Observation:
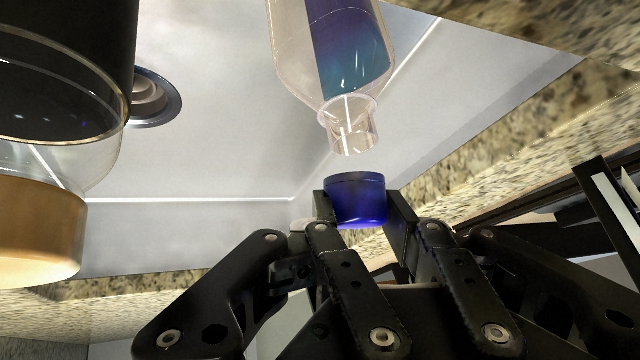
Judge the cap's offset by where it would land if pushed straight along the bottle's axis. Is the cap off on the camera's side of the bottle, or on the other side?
the other side
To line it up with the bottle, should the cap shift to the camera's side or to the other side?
the camera's side
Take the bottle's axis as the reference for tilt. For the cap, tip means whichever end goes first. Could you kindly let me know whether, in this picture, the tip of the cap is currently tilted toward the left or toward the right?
The tip is tilted toward the right.
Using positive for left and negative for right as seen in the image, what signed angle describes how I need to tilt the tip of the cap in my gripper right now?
8°
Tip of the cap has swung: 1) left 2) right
2
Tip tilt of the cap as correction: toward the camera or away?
As correction, the tip should be tilted 8° away from the camera.
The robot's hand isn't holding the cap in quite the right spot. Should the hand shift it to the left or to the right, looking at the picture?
It should shift it to the right.
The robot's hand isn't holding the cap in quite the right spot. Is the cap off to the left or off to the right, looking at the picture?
It's off to the left.
